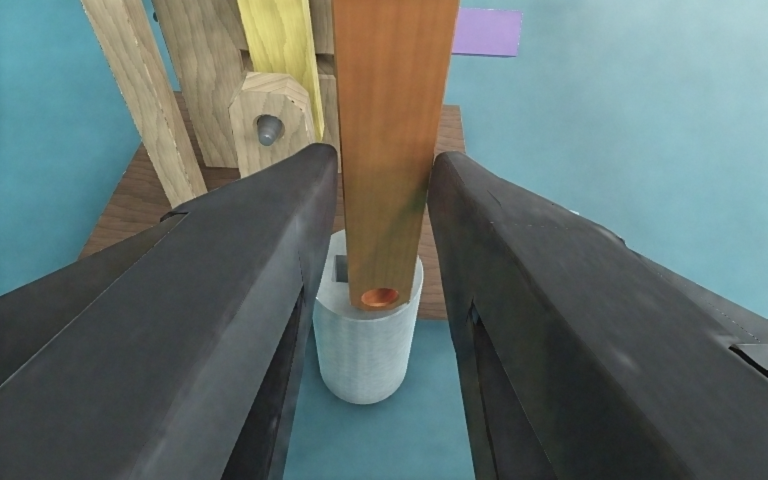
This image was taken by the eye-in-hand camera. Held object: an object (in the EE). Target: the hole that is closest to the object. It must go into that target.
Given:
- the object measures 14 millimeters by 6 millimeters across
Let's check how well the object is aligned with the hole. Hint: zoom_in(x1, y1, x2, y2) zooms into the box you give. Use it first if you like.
zoom_in(260, 130, 510, 380)
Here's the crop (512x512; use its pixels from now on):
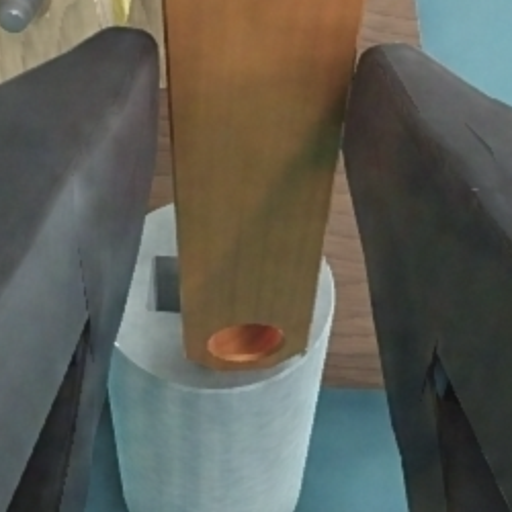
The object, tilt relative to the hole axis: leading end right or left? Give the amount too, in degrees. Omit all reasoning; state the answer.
1° right
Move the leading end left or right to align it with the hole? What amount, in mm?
3.6 mm left
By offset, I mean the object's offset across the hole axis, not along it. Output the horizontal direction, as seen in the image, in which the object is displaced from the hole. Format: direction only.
right
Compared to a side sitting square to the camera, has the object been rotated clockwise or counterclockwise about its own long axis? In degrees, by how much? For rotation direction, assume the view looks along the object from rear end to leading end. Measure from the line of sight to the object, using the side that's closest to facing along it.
7° counterclockwise
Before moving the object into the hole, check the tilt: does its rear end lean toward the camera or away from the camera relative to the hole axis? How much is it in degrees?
5° toward
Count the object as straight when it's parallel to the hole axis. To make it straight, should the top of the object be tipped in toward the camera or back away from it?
It should be tipped 5 degrees back away from the camera.
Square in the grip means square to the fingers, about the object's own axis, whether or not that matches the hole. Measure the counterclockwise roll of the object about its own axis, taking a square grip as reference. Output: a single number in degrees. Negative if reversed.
7
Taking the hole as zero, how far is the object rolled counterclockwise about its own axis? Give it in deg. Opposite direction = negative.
7
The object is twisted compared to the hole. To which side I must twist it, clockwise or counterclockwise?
Clockwise
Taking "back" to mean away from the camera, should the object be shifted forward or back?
back
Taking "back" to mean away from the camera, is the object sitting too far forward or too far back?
too far forward
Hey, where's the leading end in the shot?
(243, 348)
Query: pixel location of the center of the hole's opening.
(215, 285)
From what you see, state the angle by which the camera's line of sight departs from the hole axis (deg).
36
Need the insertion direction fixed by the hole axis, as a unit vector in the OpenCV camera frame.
[-0.04, 0.63, 0.77]
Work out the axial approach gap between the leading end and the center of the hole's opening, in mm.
0.5
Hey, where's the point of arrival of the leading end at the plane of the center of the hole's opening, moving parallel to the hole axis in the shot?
(243, 350)
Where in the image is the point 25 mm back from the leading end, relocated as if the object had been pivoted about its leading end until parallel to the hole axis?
(252, 211)
